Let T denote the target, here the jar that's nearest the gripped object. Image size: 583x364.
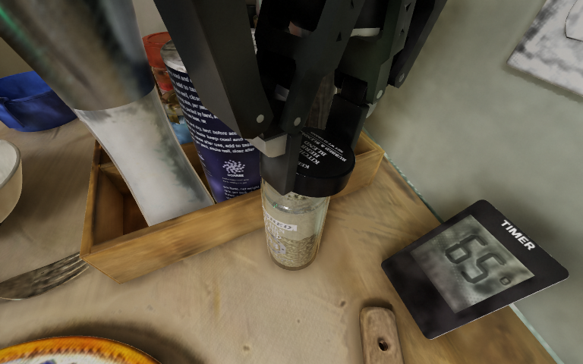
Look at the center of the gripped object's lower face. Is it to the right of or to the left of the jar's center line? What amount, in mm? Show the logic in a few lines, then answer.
Bottom at (309,167), jar at (296,173)
Gap along the axis ≈ 5.4 mm
Pushed straight on, it lands at (308,173)
Its miss has a component of 12.2 px right
Scale that way ≈ 1.59 px/mm
Offset = 12.2 / 1.59 = 7.7 mm
Final answer: 7.7 mm right
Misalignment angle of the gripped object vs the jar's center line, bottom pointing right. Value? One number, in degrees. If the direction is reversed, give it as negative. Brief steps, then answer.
Bottom at (309,167)
10 mm back along its center line: (313,154)
If it were straight, that would be at (310,155)
The difference has a component of 2.2 px right
At about 1.72 px/mm, that's 2.2 / 1.72 = 1.3 mm
Its upper end leans asin(1.3 / 10) = 7° that way, so its bottom points left
Final answer: -7
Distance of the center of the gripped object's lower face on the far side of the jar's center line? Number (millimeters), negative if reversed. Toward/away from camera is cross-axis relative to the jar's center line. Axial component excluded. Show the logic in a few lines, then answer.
Bottom at (309,167), jar at (296,173)
Gap along the axis ≈ 5.4 mm
Pushed straight on, it lands at (308,173)
Its miss has a component of 0.9 px to the far side
Scale that way ≈ 1.12 px/mm
Offset = 0.9 / 1.12 = 0.8 mm
Final answer: 0.8
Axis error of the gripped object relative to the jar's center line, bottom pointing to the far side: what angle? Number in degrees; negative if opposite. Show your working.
Bottom at (309,167)
10 mm back along its center line: (313,154)
If it were straight, that would be at (310,155)
The difference has a component of 0.6 px to the far side
At about 1.12 px/mm, that's 0.6 / 1.12 = 0.5 mm
Its upper end leans asin(0.5 / 10) = 3° that way, so its bottom points to the near side
Final answer: -3
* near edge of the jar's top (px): (293,201)
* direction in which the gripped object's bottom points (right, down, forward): [-0.15, 0.70, 0.70]
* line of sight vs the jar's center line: 45°
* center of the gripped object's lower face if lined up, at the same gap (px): (296,167)
